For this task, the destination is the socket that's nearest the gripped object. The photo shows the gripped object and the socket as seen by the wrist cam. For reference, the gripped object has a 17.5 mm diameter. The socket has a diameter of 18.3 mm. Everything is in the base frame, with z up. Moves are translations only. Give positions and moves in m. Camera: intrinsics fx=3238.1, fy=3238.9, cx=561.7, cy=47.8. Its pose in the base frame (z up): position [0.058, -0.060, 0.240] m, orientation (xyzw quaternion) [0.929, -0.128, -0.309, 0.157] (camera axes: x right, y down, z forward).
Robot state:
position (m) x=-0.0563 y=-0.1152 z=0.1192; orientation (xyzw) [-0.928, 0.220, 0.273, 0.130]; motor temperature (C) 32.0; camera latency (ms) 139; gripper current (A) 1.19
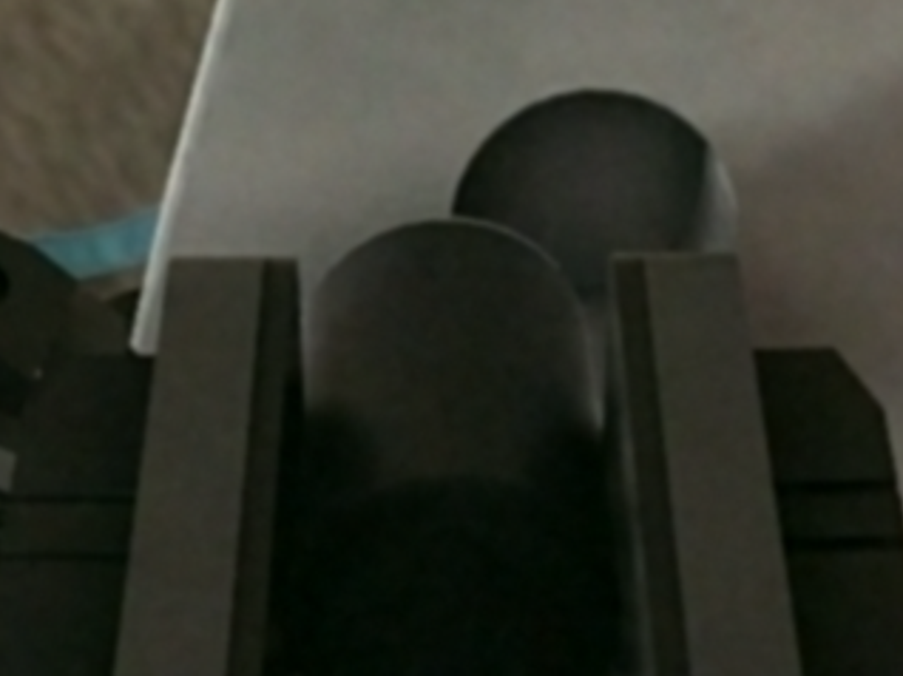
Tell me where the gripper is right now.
x=-0.0563 y=-0.1152 z=0.1192
